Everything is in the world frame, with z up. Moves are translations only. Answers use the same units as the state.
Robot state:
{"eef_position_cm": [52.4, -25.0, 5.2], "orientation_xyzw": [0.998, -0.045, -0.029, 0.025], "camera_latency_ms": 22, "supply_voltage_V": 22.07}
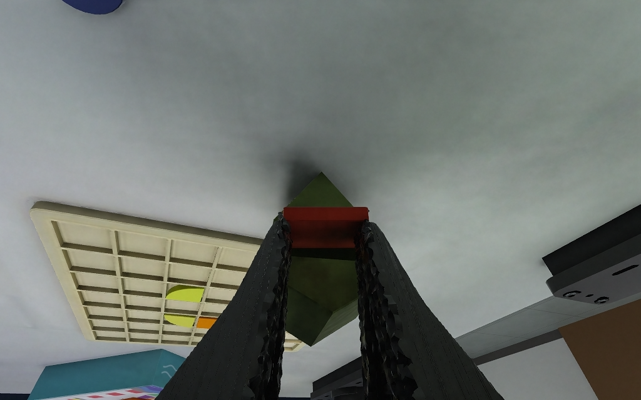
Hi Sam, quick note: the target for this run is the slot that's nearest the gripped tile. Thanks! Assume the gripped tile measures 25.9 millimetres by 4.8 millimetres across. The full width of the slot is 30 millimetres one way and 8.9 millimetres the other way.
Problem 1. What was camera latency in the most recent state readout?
22 ms
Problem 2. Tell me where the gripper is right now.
[52.4, -25.0, 5.2]
